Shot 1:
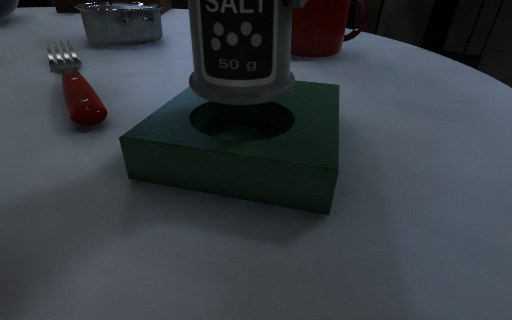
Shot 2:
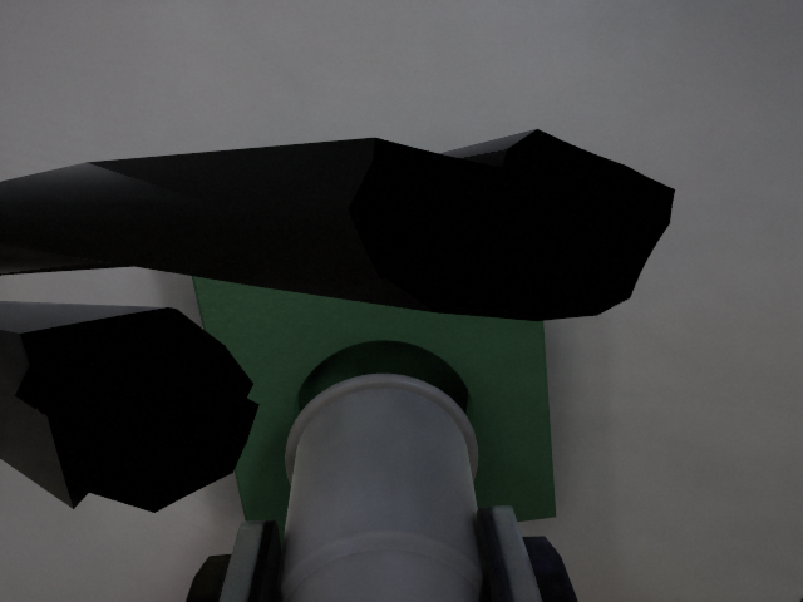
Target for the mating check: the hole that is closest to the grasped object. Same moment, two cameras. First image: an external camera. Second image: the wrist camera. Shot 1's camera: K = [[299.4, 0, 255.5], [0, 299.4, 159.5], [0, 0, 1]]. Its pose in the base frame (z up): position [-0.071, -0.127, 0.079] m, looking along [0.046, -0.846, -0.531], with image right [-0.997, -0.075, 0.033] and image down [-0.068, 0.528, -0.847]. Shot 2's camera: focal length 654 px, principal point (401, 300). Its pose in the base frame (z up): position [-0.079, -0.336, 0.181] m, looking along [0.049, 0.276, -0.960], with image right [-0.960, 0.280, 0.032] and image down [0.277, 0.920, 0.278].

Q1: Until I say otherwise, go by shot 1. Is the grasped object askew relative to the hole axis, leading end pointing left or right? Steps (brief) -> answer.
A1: Leading end at (242, 83)
30 mm back along its center line: (240, 10)
If it were straight, that would be at (243, 9)
The difference has a component of 2.3 px left
At about 2.55 px/mm, that's 2.3 / 2.55 = 0.9 mm
Its rear end leans asin(0.9 / 30) = 2° that way, so its leading end points right
Answer: Right
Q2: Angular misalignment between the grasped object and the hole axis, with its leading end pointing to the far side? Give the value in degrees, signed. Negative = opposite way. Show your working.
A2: If it were straight, the grasped object would be seen about 72° from end-on
It's seen about 68° from end-on
Its rear end leans 72 - 68 = 4° to the near side, so its leading end points to the far side
Answer: 4
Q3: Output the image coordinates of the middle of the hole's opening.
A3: (242, 115)
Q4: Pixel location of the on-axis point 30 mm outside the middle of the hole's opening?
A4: (243, 50)
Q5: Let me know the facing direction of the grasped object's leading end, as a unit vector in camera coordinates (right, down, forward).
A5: [-0.01, 0.80, 0.60]
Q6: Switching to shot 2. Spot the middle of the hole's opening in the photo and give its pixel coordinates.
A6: (383, 427)
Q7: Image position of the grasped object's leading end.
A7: (382, 454)
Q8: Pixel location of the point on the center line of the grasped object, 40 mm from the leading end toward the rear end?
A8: (383, 576)
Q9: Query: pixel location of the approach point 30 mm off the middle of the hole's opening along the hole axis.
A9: (384, 489)
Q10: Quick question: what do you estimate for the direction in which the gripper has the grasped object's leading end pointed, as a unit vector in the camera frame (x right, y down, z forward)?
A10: [-0.03, -0.36, 0.93]
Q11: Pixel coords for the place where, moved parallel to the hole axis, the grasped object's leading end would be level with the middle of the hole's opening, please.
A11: (382, 425)
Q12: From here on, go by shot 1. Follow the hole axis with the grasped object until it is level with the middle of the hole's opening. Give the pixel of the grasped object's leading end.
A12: (242, 115)
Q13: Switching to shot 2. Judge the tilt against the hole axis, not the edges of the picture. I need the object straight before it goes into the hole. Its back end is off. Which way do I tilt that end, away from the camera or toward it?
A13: Toward the camera.
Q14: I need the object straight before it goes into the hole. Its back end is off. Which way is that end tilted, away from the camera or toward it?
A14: Away from the camera.
